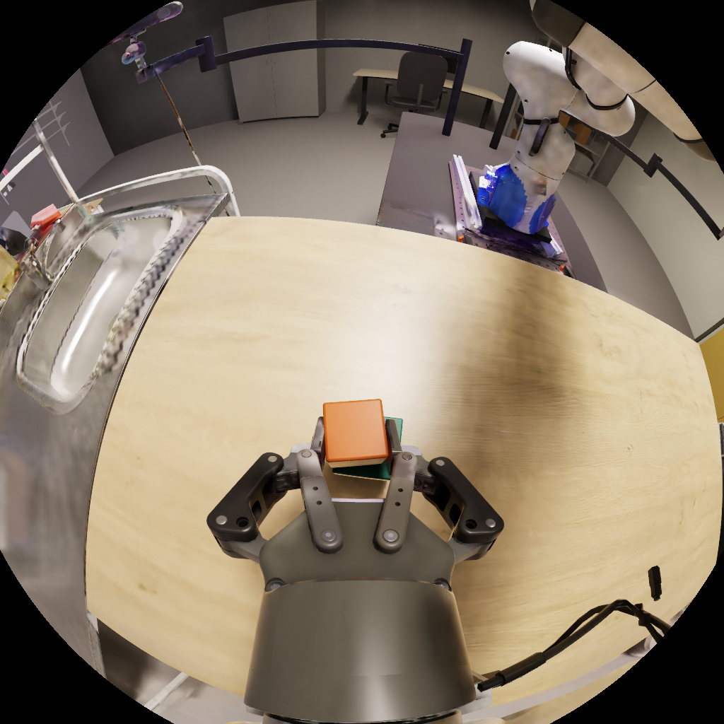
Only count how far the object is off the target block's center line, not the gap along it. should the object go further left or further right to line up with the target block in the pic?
further right

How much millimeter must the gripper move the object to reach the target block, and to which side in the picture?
11.4 mm to the right

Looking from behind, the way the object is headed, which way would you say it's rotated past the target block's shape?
Counterclockwise.

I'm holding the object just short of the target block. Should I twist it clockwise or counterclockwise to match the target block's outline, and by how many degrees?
Clockwise, 13 degrees.

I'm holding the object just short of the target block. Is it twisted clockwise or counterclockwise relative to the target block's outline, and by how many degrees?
Counterclockwise, 13 degrees.

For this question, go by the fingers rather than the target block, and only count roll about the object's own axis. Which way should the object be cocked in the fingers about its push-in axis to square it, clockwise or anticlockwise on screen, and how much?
clockwise, 6°

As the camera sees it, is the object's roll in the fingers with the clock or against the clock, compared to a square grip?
against the clock

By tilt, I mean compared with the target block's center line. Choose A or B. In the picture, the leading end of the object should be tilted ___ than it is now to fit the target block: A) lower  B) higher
B

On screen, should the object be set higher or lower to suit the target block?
lower

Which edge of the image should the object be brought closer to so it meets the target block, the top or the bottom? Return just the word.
bottom

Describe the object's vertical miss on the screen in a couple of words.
Too far up
